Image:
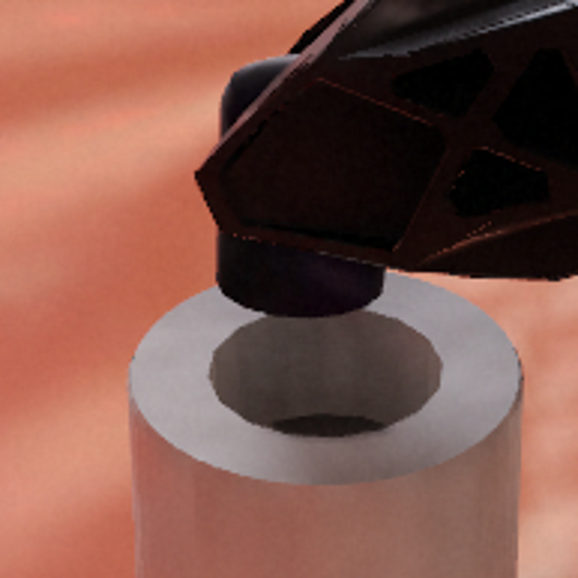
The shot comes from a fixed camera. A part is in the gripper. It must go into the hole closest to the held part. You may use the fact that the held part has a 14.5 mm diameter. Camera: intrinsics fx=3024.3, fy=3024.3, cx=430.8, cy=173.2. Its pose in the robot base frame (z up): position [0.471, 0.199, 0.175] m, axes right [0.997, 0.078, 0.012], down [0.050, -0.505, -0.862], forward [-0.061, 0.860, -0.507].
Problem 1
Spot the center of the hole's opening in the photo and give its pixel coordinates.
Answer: x=325, y=369

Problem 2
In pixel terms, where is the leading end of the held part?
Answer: x=300, y=281

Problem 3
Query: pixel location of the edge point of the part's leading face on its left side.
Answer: x=215, y=278

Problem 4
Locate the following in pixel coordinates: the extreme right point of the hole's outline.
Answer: x=443, y=368

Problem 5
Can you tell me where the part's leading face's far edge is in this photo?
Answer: x=300, y=245

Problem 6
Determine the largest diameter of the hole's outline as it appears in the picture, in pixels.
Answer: 232 px

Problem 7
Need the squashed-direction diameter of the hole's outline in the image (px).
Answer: 130 px

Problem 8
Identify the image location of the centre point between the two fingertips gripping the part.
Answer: x=229, y=157

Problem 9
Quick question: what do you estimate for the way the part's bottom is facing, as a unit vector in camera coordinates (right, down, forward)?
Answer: [-0.05, 0.92, 0.40]

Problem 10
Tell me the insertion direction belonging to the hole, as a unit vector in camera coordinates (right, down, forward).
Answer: [-0.01, 0.86, 0.51]

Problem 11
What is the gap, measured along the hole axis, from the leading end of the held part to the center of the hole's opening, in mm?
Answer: 8.1 mm

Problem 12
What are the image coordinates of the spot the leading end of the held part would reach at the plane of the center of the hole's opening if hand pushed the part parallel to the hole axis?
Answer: x=301, y=358

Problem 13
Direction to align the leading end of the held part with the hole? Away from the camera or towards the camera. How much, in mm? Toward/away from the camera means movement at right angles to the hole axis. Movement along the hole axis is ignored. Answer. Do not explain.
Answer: towards, 1.8 mm

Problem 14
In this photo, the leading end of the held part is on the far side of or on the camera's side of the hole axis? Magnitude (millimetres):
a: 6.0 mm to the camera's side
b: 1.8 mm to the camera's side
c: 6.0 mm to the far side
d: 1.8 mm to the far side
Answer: d

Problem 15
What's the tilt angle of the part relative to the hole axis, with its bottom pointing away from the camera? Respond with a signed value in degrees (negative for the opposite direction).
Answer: -7

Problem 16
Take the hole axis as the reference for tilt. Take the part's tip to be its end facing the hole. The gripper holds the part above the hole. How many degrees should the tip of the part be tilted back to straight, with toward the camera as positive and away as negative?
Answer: -7°

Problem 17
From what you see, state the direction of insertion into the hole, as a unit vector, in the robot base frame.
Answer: [0.00, 0.00, -1.00]

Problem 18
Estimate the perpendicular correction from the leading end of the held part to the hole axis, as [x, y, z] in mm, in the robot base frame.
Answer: [2.3, -1.5, 0.0]

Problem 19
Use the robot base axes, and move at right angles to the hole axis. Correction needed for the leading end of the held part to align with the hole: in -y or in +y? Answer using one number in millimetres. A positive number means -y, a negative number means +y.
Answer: 1.5

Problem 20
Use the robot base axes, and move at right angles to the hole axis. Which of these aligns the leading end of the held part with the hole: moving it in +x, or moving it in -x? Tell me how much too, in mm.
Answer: +x, 2.3 mm

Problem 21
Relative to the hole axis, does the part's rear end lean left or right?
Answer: right

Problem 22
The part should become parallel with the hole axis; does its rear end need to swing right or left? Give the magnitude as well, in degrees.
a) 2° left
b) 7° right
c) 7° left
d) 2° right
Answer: a

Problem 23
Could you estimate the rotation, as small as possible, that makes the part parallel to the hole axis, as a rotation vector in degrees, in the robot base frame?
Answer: [7, -2, 0]
